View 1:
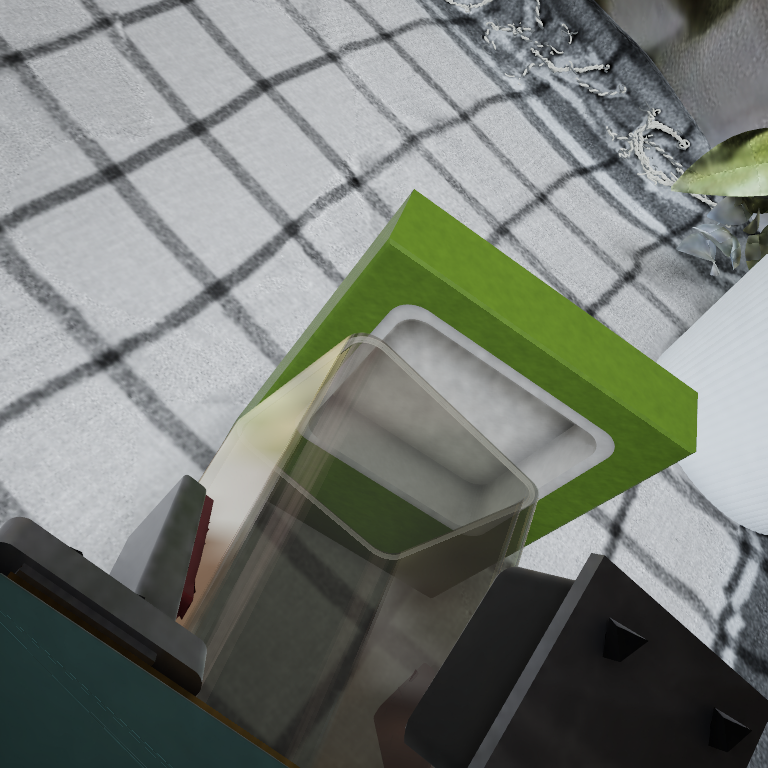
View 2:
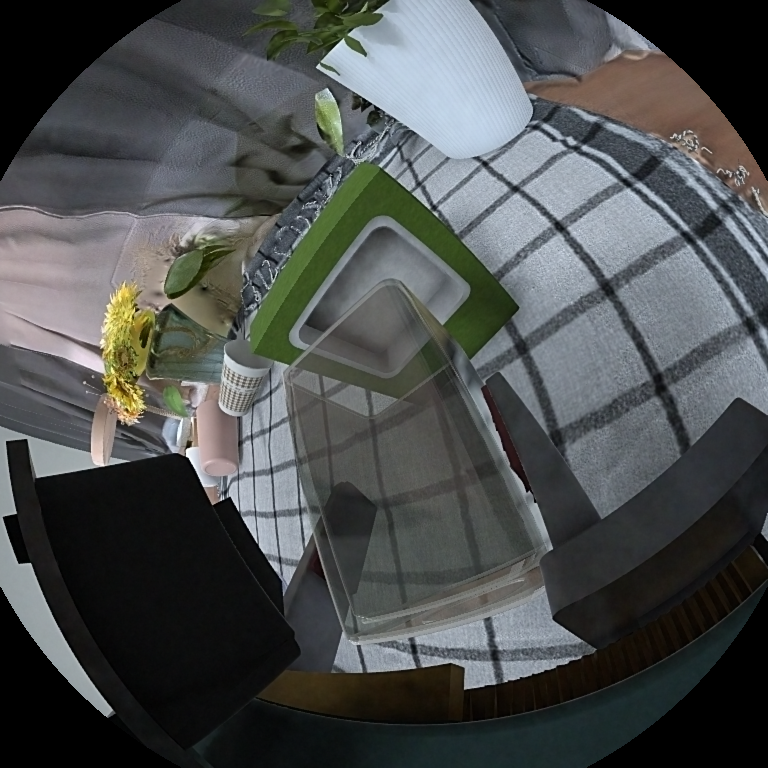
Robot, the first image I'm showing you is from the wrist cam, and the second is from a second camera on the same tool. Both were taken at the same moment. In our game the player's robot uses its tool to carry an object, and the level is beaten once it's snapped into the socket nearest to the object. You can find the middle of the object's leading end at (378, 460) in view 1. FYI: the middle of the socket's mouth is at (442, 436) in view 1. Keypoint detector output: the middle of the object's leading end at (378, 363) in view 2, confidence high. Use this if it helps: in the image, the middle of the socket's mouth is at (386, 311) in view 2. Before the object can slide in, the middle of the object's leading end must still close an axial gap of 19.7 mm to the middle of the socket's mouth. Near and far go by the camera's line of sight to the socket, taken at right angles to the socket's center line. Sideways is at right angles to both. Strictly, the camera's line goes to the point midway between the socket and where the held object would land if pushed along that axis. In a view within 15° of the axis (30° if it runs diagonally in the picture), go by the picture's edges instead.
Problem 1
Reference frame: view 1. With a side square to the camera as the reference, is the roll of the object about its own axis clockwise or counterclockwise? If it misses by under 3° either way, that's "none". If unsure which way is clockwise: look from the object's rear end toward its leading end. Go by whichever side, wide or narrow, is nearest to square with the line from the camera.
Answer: Clockwise

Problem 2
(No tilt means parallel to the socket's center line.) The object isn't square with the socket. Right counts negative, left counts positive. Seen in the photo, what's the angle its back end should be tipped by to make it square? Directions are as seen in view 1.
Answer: -3°

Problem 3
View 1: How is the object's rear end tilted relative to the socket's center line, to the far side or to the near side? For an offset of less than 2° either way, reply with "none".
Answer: Near side

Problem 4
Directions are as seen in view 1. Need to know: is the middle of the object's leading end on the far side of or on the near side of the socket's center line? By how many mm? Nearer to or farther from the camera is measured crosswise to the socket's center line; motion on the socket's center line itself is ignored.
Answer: 7 mm to the near side

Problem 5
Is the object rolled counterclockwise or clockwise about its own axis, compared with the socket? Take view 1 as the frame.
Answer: Clockwise

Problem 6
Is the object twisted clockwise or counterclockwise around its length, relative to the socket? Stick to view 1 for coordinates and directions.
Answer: Clockwise

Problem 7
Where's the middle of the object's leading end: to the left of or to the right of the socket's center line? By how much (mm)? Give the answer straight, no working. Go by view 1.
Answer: 13 mm left

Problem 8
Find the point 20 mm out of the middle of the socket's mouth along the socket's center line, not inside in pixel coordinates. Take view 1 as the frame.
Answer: (423, 495)

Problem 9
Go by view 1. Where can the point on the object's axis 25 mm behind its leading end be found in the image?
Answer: (340, 540)

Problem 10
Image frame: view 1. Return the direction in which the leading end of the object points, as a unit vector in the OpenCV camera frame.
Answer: [0.32, -0.63, 0.70]

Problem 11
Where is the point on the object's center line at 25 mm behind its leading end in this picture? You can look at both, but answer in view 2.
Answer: (398, 412)

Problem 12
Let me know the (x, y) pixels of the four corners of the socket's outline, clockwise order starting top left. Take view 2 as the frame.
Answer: (380, 220), (467, 291), (390, 375), (293, 339)

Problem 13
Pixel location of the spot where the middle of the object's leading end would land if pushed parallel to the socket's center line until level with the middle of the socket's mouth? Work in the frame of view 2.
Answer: (363, 334)

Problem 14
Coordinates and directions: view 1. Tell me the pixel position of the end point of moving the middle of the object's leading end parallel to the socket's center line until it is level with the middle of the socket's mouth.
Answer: (401, 402)

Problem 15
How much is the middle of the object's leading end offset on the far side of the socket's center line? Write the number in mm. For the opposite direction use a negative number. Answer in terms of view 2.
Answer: +5
